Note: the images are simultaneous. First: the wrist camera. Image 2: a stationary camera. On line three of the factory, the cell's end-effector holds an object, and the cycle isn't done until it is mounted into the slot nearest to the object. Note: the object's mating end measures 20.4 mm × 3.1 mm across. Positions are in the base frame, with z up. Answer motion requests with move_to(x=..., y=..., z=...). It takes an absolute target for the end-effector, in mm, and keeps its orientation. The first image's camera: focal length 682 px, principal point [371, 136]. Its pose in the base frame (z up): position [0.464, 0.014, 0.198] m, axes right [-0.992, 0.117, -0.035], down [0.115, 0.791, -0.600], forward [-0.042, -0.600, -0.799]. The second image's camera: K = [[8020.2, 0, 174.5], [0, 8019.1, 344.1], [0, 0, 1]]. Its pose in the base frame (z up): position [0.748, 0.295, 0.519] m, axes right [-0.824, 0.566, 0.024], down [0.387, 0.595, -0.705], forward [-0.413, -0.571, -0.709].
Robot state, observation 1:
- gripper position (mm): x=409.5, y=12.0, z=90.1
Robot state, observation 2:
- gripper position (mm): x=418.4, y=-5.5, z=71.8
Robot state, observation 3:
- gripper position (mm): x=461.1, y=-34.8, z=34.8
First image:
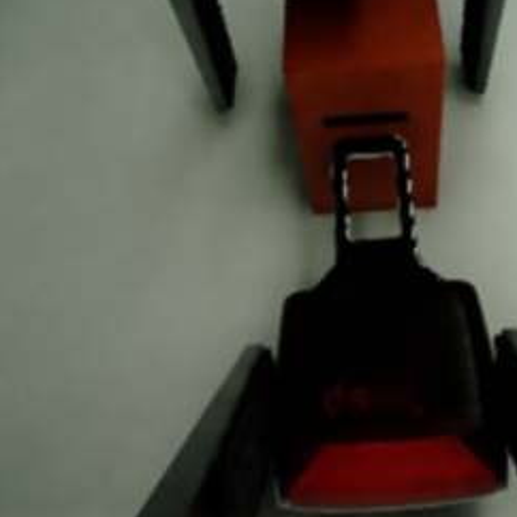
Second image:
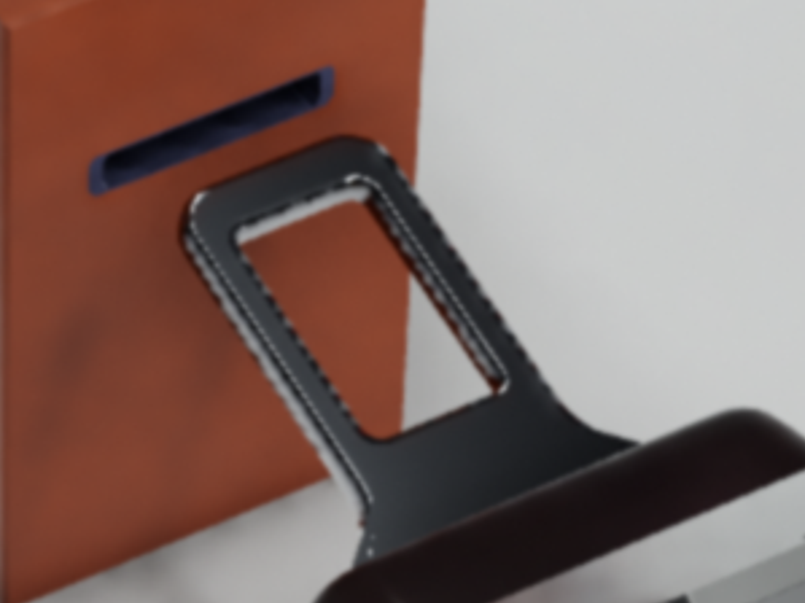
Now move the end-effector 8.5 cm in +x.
move_to(x=546.1, y=-34.8, z=34.8)
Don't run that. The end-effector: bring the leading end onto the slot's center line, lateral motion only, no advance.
move_to(x=461.7, y=-34.8, z=33.2)
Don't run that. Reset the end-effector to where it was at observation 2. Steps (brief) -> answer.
Now at x=461.1, y=-34.8, z=34.8
Move by x=-42.7, y=29.3, z=37.0
x: 461.1 - 42.7 = 418.4
y: -34.8 + 29.3 = -5.5
z: 34.8 + 37.0 = 71.8
Final answer: move_to(x=418.4, y=-5.5, z=71.8)
